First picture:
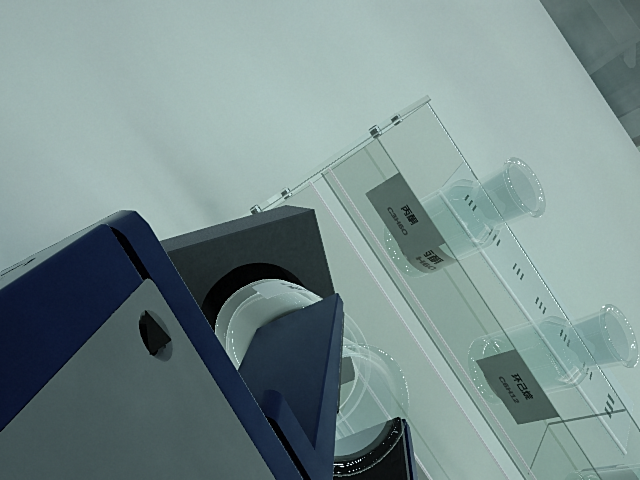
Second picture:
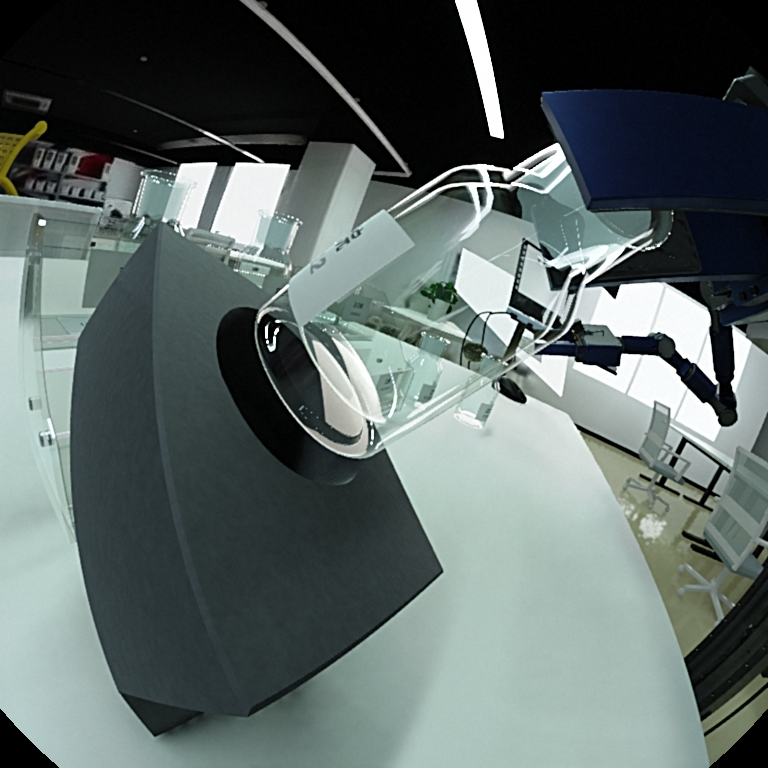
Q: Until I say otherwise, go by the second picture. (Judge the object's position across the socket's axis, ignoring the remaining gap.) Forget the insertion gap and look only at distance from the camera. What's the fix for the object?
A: Move it toward the camera.
